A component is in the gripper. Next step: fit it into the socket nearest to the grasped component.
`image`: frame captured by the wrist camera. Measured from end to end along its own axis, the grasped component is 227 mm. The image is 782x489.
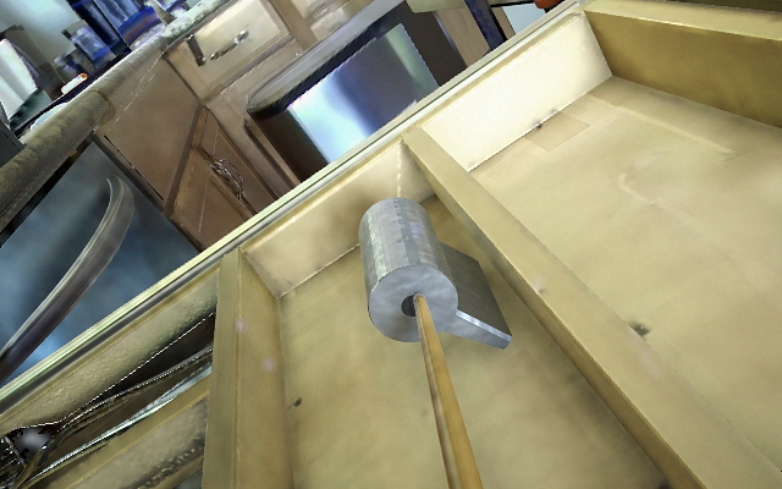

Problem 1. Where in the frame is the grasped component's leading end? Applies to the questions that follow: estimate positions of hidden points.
[419, 298]

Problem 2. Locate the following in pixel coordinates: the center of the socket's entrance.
[413, 305]

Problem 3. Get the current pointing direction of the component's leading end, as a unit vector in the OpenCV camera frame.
[-0.09, -0.45, 0.89]

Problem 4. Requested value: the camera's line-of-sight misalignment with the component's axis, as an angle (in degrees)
32.2

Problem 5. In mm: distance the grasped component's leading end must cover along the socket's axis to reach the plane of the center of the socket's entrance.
2.6 mm

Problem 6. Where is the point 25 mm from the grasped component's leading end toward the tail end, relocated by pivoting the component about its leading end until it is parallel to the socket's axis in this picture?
[433, 353]

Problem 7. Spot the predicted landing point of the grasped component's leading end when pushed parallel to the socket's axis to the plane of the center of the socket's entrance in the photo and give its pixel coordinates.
[417, 293]

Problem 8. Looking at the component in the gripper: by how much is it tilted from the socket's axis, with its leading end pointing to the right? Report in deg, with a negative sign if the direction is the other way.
+0.5

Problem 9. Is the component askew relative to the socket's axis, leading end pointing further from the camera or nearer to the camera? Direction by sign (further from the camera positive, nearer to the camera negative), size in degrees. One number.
+1.1

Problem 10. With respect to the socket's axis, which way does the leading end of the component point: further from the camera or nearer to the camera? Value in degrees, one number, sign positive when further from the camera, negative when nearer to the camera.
+1.1

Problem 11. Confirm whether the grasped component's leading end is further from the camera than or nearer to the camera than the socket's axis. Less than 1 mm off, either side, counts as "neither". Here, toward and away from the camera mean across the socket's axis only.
nearer

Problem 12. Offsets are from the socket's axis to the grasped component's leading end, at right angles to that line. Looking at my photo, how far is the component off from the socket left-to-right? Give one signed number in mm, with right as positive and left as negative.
+2.0 mm
